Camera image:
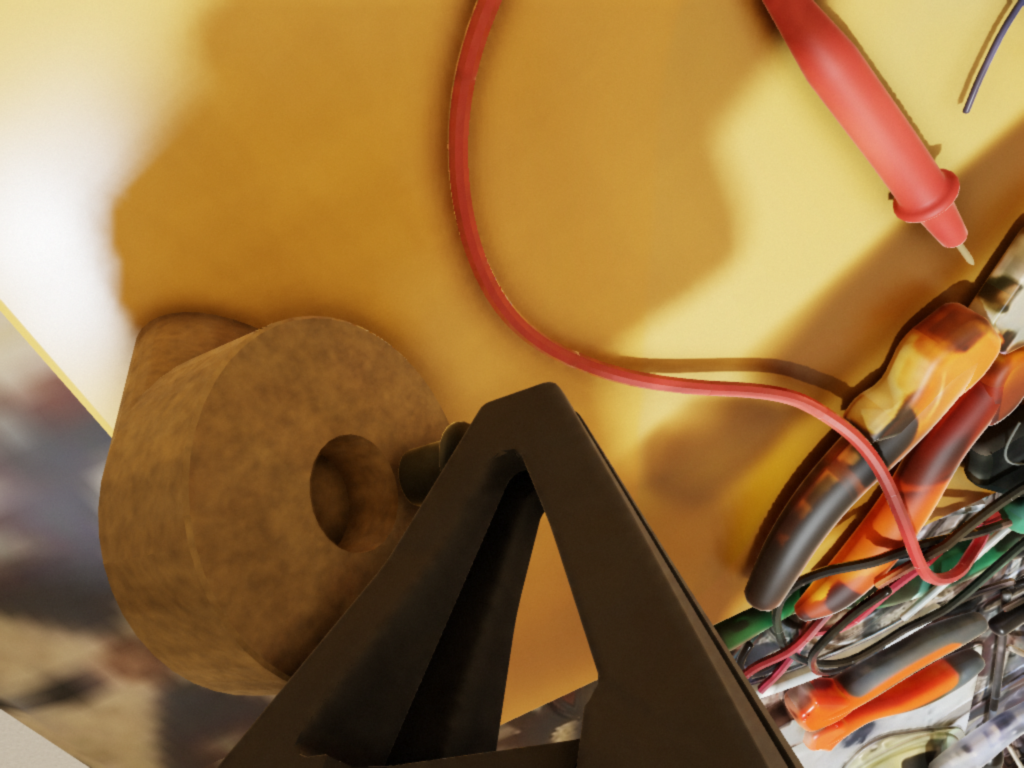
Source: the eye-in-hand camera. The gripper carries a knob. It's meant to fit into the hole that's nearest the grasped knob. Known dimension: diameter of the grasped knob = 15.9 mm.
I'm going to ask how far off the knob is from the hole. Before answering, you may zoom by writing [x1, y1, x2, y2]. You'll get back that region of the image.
[260, 360, 530, 630]
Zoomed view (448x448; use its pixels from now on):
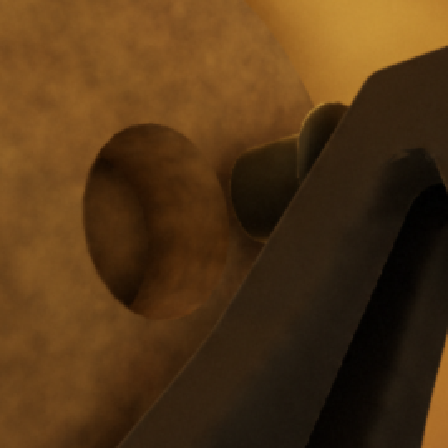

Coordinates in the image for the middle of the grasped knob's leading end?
(257, 195)

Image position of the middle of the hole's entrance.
(160, 220)

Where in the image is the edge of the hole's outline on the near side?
(84, 237)

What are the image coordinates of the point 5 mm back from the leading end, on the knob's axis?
(295, 187)

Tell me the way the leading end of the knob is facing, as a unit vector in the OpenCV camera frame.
[-0.87, 0.24, 0.44]

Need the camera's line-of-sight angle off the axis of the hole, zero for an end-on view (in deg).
45

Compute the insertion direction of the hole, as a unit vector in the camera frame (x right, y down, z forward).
[-0.82, 0.24, 0.52]

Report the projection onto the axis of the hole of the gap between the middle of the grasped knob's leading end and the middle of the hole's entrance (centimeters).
0.34

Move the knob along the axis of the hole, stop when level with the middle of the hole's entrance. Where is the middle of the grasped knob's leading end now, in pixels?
(234, 201)

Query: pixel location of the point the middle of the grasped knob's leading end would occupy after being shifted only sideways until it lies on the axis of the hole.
(184, 214)

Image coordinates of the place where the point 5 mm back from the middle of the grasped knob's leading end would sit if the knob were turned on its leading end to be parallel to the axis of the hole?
(292, 187)

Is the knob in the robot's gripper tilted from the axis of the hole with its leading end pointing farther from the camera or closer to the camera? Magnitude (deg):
6° closer

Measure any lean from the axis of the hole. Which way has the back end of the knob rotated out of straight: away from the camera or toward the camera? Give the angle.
Away from the camera, 6°

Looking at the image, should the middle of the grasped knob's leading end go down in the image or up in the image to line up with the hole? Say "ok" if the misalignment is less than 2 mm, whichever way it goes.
ok

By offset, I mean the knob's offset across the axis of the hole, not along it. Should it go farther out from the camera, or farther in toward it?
Farther in toward the camera, 11.4 mm.

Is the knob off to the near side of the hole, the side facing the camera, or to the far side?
far
